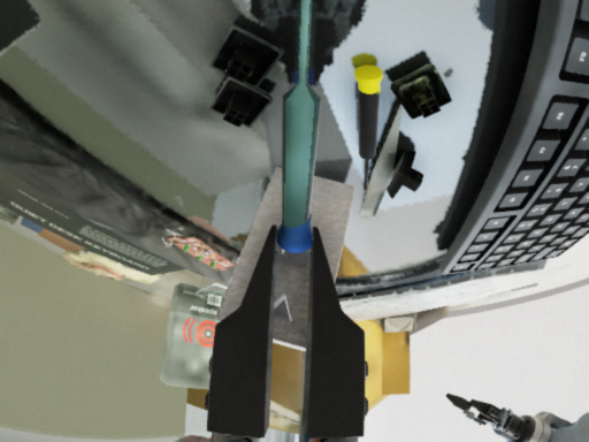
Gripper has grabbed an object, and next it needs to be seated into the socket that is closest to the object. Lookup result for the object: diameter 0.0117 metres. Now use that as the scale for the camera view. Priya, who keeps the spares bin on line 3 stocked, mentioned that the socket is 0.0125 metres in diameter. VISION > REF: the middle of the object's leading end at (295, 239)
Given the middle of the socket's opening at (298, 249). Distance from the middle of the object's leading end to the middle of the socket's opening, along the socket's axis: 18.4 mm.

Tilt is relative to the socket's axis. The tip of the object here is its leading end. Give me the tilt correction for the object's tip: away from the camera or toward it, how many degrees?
Away from the camera, 14°
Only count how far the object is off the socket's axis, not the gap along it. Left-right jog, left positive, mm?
-1.3 mm
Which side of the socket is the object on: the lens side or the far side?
the lens side
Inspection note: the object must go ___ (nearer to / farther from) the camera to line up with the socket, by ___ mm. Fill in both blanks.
Farther from, 4.5 mm
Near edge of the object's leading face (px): (293, 254)
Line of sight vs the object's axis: 38 deg
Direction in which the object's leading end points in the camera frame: [-0.03, 0.67, 0.74]
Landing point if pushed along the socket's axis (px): (293, 259)
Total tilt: 14 deg
